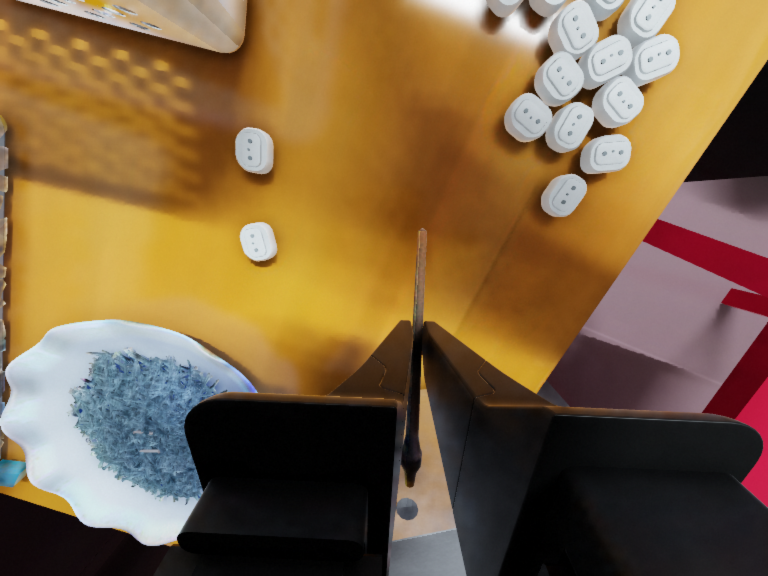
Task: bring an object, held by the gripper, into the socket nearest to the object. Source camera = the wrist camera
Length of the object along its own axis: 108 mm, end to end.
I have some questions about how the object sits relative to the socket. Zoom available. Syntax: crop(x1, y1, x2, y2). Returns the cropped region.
crop(370, 420, 490, 540)
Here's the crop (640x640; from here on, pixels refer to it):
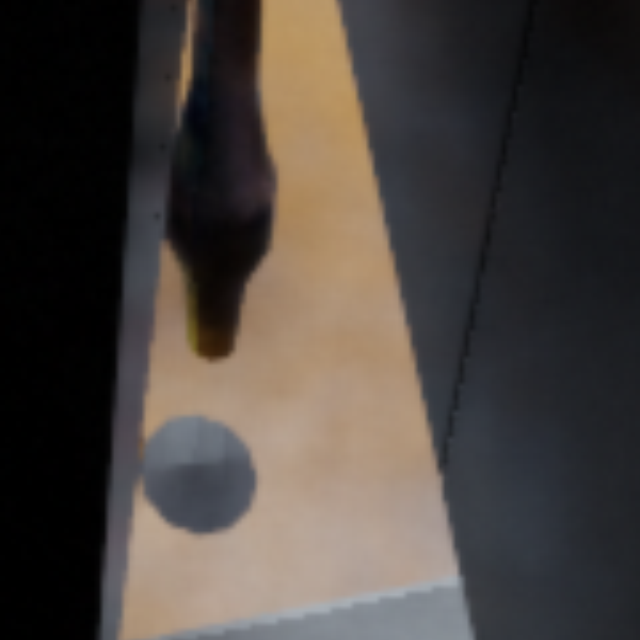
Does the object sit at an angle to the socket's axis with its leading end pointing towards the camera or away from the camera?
towards
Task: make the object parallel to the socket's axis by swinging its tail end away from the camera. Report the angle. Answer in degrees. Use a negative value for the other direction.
-4
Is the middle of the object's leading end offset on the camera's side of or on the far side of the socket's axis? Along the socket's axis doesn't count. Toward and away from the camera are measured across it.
far side
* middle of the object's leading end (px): [211, 339]
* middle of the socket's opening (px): [198, 472]
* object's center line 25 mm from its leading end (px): [225, 67]
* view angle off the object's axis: 44°
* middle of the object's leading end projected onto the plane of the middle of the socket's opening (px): [203, 446]
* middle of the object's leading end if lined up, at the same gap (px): [206, 364]
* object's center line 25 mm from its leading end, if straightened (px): [230, 86]
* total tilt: 5°
